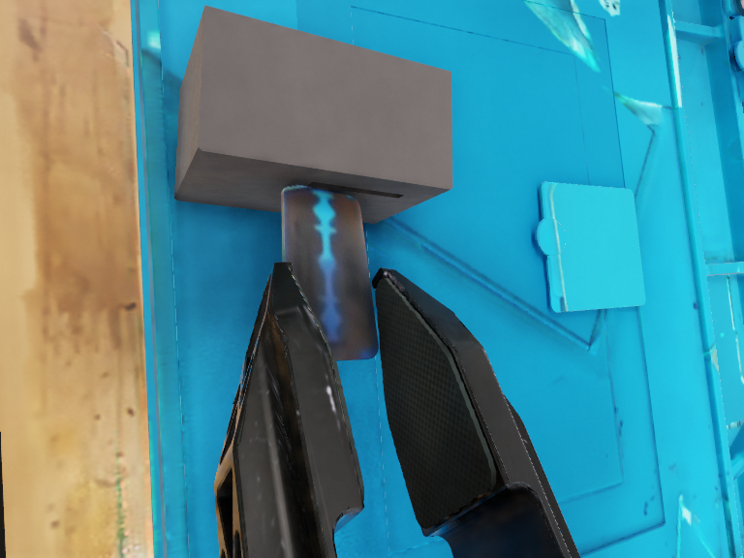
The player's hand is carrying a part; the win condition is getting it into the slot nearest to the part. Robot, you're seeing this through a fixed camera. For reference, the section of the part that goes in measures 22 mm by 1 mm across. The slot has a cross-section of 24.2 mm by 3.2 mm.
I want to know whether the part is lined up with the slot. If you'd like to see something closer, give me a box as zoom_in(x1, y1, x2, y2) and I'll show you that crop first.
zoom_in(160, 150, 470, 460)
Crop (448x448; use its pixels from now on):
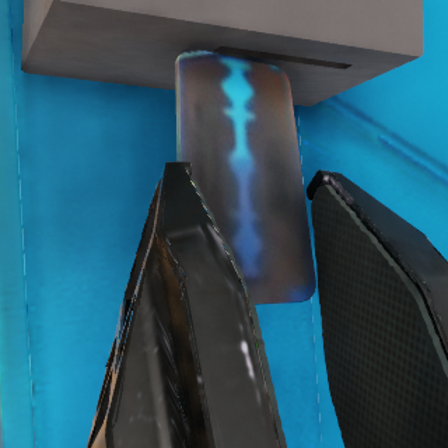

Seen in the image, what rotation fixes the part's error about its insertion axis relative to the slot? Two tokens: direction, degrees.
anticlockwise 8

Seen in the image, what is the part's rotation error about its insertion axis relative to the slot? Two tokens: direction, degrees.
clockwise 8

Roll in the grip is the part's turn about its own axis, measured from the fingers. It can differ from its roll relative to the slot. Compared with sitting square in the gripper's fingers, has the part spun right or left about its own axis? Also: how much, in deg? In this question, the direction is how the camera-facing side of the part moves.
7 degrees right

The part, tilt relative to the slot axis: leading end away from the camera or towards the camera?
away

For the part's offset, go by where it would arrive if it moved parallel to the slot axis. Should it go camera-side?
No.

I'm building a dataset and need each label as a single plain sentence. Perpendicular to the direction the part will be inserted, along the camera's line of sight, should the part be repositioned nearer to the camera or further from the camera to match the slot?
It should be repositioned further from the camera.

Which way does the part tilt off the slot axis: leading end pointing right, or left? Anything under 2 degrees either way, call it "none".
left

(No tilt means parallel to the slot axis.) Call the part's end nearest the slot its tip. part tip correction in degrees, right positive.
4
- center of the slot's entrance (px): (285, 58)
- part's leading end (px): (234, 57)
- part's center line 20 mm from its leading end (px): (241, 173)
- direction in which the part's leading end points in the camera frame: [-0.09, -0.94, 0.32]
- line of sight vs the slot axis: 74 degrees
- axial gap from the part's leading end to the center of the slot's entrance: 1.0 mm
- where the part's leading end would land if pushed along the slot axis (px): (234, 51)
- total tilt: 13 degrees
